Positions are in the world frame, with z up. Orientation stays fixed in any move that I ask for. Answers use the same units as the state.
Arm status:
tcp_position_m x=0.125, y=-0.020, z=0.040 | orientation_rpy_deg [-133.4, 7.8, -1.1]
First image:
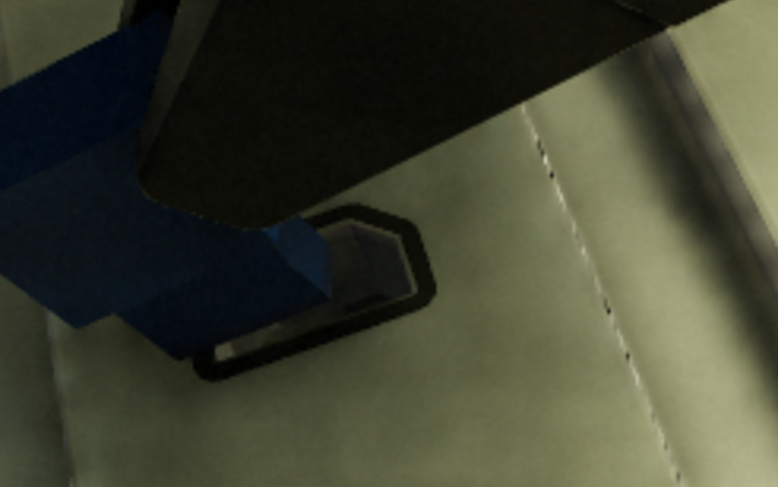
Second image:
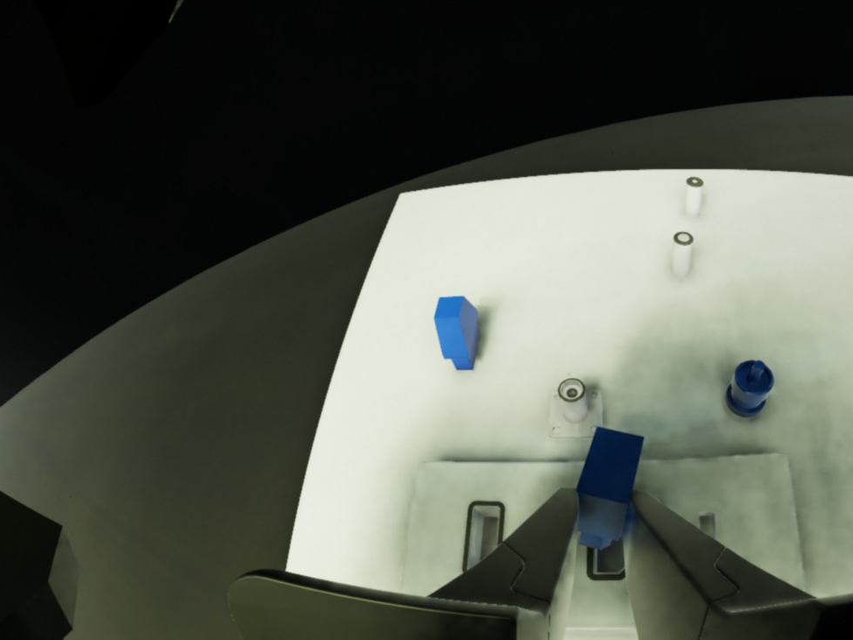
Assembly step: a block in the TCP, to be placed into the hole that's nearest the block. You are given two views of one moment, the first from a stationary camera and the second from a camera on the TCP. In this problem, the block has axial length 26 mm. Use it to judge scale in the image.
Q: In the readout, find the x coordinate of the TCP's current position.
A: 0.125
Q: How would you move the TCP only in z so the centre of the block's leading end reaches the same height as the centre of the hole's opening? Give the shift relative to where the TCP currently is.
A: x=0.000, y=0.000, z=-0.005
